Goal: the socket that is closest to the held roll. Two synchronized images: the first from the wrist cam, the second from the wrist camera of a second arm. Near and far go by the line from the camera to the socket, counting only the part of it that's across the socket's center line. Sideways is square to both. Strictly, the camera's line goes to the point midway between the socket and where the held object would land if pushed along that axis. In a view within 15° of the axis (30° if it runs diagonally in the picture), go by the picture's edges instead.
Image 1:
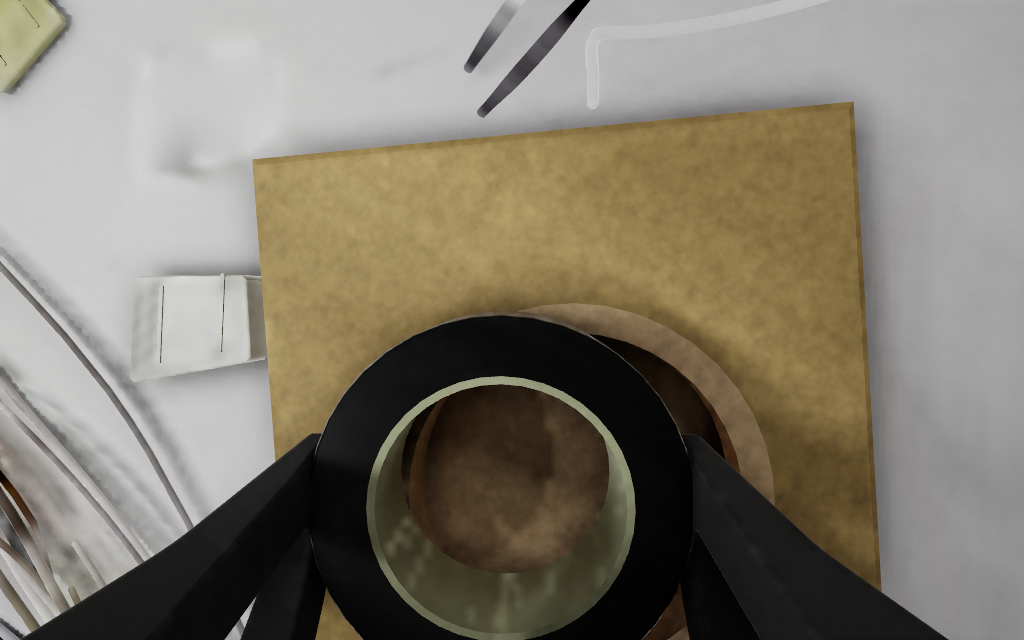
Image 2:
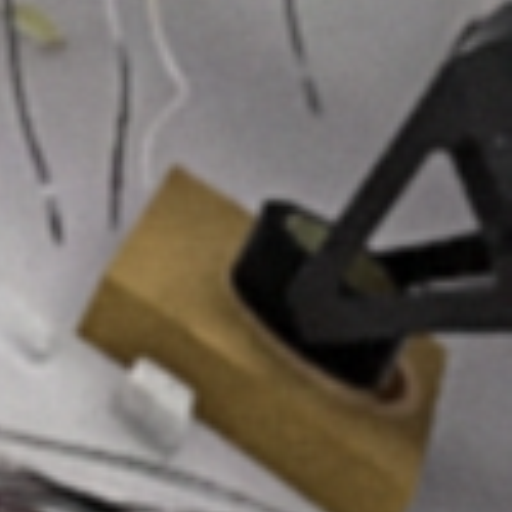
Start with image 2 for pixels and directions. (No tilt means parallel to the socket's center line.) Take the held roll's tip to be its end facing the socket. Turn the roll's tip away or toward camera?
away
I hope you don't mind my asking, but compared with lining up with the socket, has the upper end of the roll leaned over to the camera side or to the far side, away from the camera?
Far side
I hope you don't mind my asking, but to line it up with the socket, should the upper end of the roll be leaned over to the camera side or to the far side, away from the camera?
Camera side
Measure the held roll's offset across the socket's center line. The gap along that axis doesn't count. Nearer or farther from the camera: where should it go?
farther
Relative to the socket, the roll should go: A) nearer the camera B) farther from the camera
B
